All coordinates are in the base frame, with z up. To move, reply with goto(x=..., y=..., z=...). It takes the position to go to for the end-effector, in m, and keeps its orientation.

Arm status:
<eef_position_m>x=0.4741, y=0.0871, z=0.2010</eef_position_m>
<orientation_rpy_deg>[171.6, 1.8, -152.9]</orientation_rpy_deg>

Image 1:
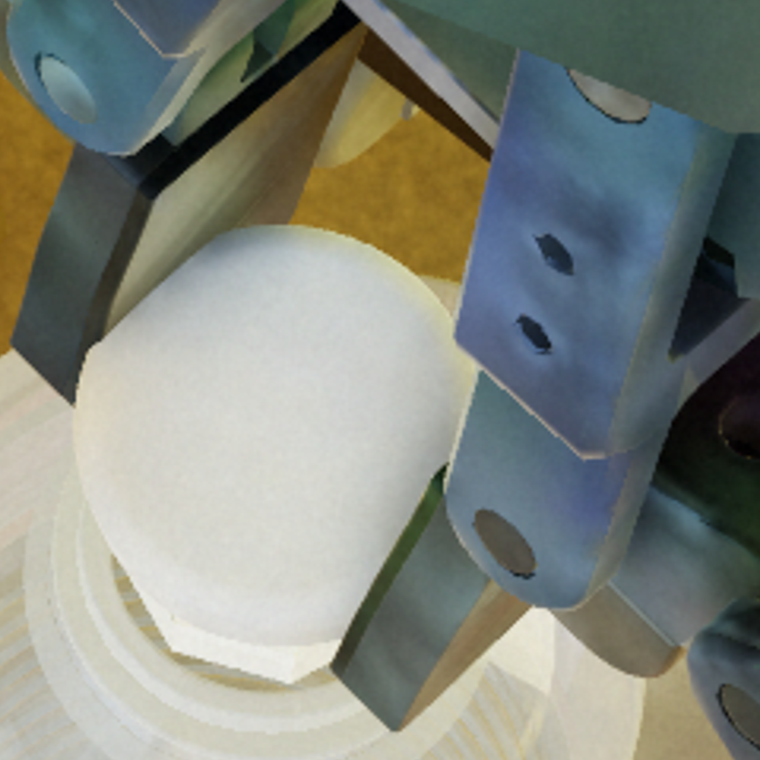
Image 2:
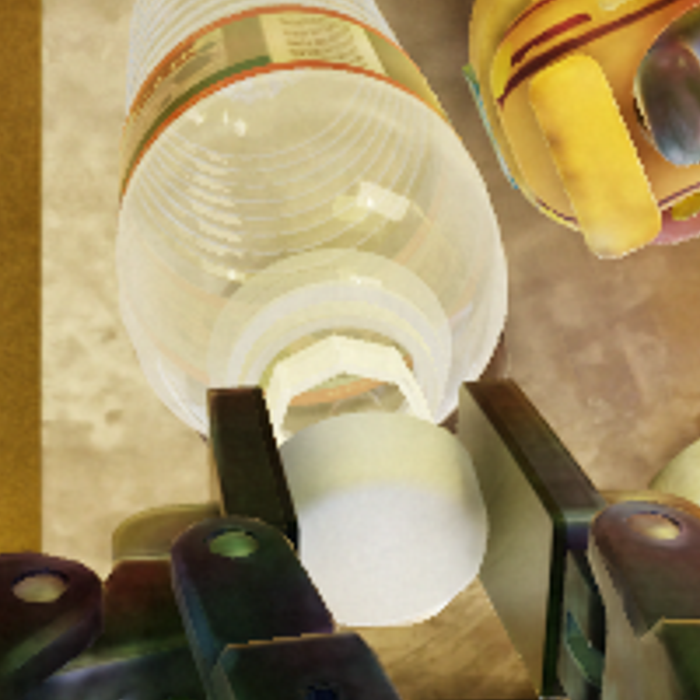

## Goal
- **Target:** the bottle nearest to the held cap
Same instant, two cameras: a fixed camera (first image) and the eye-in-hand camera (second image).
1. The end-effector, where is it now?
x=0.4741, y=0.0871, z=0.2010
